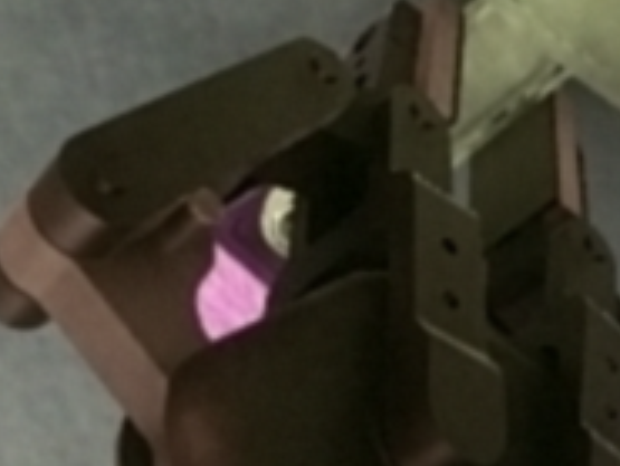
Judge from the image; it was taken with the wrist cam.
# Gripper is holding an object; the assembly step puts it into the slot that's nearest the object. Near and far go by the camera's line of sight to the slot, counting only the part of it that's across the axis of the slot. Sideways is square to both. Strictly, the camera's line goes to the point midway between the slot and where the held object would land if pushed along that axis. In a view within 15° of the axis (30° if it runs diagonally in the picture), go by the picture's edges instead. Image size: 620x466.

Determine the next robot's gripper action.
Turn the object 12 deg clockwise, as seen from its back end. Shift the object 0.51 cm towards the camera. Then slide it straight in.

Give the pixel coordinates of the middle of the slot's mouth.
[270, 256]

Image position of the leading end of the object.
[281, 244]

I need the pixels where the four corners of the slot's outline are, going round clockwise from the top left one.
[239, 215], [310, 278], [300, 298], [227, 234]

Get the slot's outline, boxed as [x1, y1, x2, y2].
[227, 215, 310, 298]

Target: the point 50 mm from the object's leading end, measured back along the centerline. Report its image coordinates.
[431, 116]

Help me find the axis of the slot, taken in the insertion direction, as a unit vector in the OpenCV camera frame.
[-0.57, 0.52, 0.64]

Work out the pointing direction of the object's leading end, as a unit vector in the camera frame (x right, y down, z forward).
[-0.57, 0.50, 0.65]

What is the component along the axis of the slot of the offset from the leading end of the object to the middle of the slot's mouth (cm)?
0.08 cm

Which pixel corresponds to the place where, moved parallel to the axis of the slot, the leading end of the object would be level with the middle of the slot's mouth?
[279, 246]

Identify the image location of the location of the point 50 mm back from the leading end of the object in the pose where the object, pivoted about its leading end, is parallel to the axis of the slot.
[430, 112]
